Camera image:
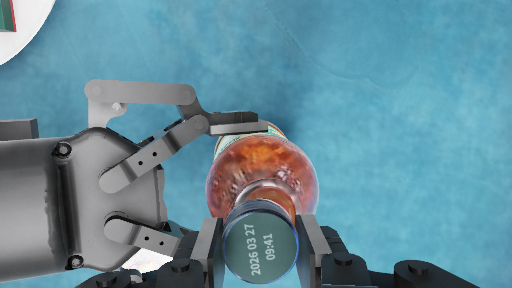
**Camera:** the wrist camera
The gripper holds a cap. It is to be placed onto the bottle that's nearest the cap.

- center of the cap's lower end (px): (258, 234)
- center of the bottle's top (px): (271, 220)
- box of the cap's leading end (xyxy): [222, 198, 294, 268]
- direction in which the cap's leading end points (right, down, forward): [-0.04, -0.10, 0.99]
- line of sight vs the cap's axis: 19°
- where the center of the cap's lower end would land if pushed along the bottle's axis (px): (256, 217)
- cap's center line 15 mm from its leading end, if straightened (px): (260, 248)

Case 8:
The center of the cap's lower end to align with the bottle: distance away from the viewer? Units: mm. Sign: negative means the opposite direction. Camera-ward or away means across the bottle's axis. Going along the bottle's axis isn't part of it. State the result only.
2.7
